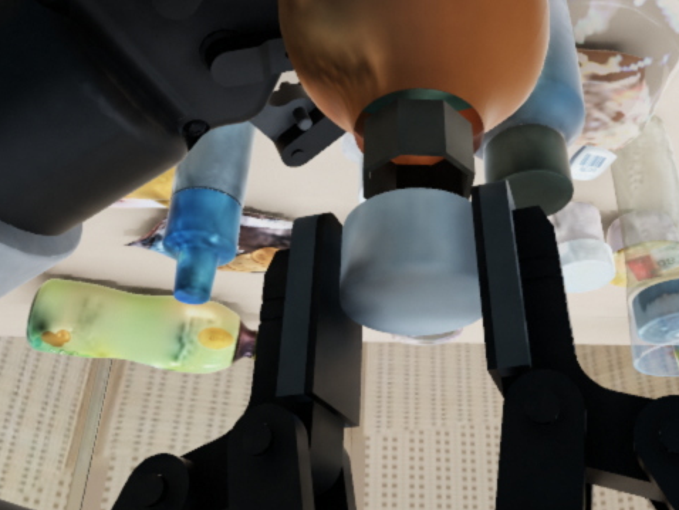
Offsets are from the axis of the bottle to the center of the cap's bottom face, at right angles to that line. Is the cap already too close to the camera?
No
